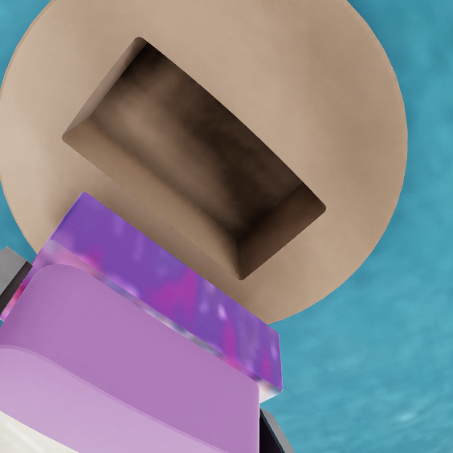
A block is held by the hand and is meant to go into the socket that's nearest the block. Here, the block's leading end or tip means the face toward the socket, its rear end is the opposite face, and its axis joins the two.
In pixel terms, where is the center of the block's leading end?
(153, 304)

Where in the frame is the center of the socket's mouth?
(197, 170)

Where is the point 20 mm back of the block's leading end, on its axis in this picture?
(137, 366)

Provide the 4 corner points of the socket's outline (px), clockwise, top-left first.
(138, 34), (328, 208), (240, 281), (59, 138)

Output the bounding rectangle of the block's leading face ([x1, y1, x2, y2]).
[28, 190, 280, 381]

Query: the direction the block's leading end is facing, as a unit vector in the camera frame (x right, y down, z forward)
[0.15, -0.57, 0.80]

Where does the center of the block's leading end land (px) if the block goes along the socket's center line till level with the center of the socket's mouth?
(160, 273)

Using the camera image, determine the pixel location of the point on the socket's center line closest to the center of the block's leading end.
(194, 192)

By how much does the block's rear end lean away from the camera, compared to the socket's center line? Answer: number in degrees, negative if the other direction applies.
4

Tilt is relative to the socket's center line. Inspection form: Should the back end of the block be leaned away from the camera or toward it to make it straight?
The back end should be leaned 4° toward the camera.

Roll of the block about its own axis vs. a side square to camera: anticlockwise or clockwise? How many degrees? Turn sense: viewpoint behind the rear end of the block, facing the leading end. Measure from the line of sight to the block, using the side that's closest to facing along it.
26 degrees clockwise

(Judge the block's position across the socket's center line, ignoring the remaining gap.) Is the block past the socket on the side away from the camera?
Yes

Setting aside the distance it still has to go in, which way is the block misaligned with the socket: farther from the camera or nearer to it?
Farther

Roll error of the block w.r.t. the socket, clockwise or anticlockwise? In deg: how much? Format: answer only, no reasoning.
1 degree anticlockwise

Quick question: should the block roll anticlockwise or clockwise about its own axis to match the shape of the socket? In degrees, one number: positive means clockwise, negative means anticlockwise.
1

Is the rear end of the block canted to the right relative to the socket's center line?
no
